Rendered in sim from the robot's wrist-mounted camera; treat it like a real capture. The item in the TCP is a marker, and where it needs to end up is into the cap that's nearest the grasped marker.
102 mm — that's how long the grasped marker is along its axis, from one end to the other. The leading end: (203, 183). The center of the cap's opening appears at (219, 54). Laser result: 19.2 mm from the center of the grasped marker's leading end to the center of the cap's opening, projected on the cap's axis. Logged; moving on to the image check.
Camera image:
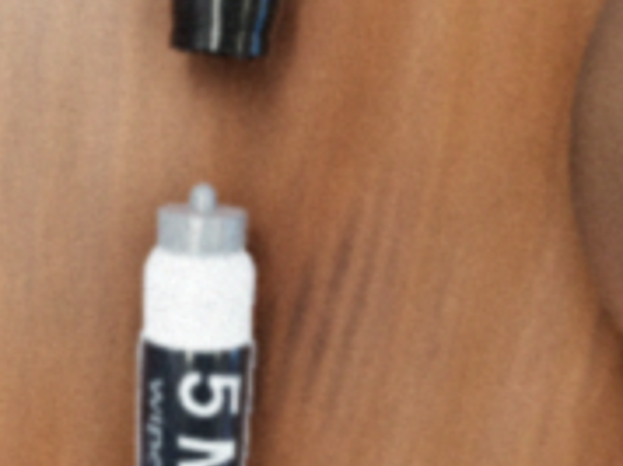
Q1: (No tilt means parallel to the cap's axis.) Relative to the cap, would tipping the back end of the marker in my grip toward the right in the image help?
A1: No
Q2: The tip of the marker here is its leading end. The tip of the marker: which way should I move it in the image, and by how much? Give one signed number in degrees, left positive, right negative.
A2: -4°
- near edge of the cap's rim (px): (220, 53)
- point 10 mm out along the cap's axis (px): (212, 121)
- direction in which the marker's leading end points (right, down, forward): [0.03, -0.95, -0.30]
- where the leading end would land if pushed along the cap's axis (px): (217, 53)
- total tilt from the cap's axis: 4°
